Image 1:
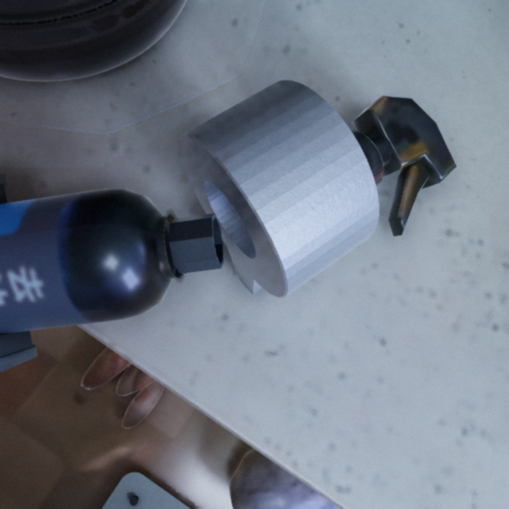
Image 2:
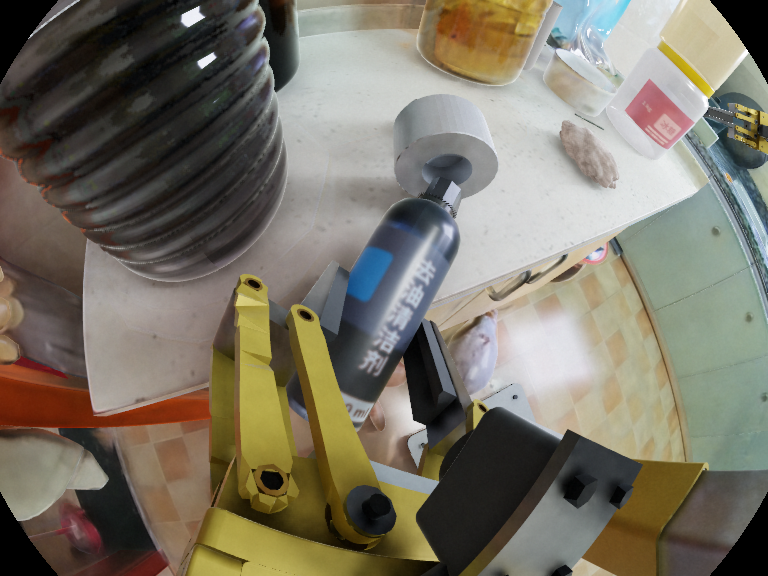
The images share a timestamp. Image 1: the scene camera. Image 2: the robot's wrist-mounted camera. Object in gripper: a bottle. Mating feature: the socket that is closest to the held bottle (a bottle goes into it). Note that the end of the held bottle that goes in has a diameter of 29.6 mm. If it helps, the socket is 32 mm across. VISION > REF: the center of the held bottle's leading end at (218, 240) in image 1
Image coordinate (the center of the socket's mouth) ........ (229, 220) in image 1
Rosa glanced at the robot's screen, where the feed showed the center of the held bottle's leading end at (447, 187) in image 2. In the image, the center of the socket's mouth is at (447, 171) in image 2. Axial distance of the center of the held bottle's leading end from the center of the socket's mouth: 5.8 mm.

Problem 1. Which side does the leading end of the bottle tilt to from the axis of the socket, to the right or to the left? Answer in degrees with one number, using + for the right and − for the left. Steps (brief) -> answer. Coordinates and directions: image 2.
Leading end at (447, 187)
50 mm back along its center line: (410, 252)
If it were straight, that would be at (456, 257)
The difference has a component of 45.6 px to the left
At about 1.74 px/mm, that's 45.6 / 1.74 = 26.2 mm
Its rear end leans asin(26.2 / 50) = 32° that way, so its leading end points to the right
=> 32

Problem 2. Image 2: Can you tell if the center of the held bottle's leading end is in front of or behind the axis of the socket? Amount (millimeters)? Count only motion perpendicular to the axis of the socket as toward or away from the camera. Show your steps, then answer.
Image 2: leading end at (447, 187), socket at (447, 171)
Image 1: leading end at (218, 240), socket at (229, 220)
Let g be the gap along the axis, d the offset away from image 2's camera, and s the offset to the right in image 2
s ≈ -1.9 mm
In image 2 it looks 10.3 mm out along the axis: 0.75 g + 0.66 d = 10.3
In image 1 it looks 7.5 mm out along the axis: 0.98 g + 0.17 d - 0.13 s = 7.5
Solving: g = 5.8 mm, d = 9.0 mm
=> Behind, 9.0 mm

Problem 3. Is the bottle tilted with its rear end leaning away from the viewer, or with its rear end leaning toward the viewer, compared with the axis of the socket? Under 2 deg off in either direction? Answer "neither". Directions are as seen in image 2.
neither
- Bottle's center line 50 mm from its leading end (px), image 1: (90, 257)
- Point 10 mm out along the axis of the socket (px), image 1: (205, 235)
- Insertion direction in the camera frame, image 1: [0.81, -0.54, 0.22]
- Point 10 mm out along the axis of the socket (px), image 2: (449, 183)
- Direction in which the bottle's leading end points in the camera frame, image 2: [0.49, -0.86, 0.14]
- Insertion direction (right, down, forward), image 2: [-0.01, -0.94, 0.34]
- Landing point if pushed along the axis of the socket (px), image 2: (445, 180)
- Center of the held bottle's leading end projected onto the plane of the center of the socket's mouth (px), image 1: (231, 232)
